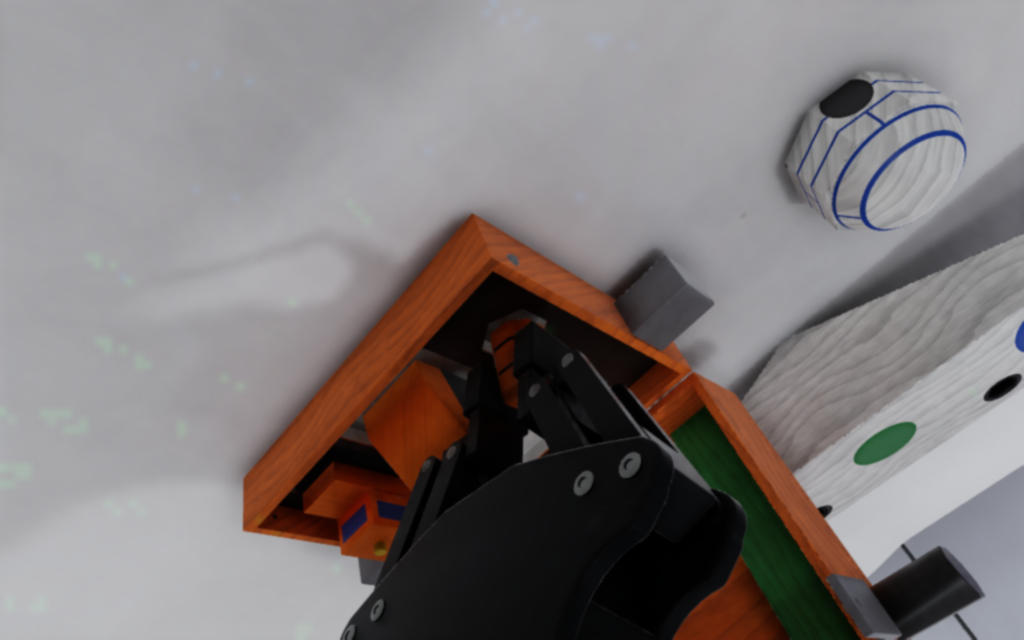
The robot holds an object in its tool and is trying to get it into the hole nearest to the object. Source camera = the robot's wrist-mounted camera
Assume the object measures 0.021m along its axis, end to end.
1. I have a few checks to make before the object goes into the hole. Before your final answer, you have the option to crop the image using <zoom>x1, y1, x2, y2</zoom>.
<zoom>470, 280, 590, 400</zoom>
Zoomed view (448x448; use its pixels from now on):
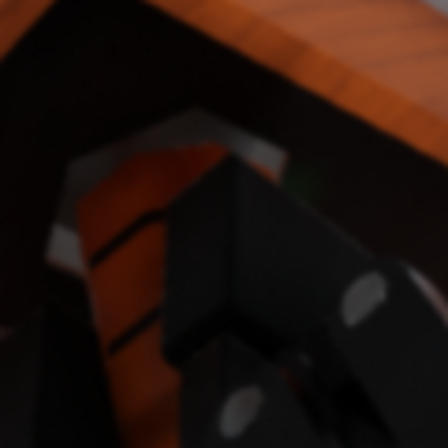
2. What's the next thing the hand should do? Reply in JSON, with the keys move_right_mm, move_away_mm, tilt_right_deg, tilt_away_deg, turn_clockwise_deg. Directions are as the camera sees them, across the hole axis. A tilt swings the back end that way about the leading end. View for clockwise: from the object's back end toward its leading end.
{"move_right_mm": -0.6, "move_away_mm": 1.7, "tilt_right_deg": 7, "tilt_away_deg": -4, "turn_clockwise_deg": 0}
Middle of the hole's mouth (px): [167, 209]
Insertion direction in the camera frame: [-0.28, -0.66, 0.70]
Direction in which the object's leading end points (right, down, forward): [-0.18, -0.75, 0.64]
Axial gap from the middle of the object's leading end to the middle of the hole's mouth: 2 mm
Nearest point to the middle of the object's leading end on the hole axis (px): [173, 224]
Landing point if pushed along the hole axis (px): [168, 192]
